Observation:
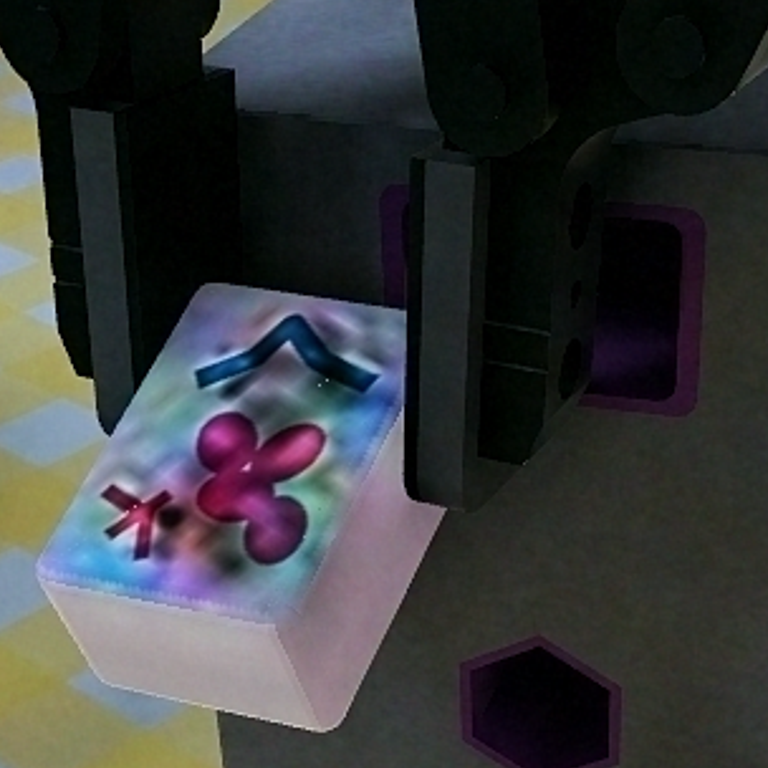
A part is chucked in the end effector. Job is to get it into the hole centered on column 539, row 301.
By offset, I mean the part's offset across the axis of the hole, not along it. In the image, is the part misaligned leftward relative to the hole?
Yes
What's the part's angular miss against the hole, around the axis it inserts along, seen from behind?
3.0 degrees counterclockwise
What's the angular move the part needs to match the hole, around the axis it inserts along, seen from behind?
3.0 degrees clockwise
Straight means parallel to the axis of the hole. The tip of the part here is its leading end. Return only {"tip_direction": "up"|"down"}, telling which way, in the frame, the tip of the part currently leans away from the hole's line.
{"tip_direction": "up"}
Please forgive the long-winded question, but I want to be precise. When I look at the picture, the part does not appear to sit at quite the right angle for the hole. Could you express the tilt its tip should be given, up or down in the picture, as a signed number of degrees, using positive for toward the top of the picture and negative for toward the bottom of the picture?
-21.9°
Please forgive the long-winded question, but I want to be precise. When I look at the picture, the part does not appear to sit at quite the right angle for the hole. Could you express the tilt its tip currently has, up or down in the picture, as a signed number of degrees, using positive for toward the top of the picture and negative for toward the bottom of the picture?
+21.9°
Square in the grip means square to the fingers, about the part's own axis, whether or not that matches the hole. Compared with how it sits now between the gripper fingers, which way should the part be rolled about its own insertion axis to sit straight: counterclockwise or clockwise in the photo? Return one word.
clockwise
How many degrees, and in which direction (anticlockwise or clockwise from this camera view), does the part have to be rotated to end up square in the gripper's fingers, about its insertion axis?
2.8°, clockwise
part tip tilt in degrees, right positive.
6.8
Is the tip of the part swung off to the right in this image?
Yes.
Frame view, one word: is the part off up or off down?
down
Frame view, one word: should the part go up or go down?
up
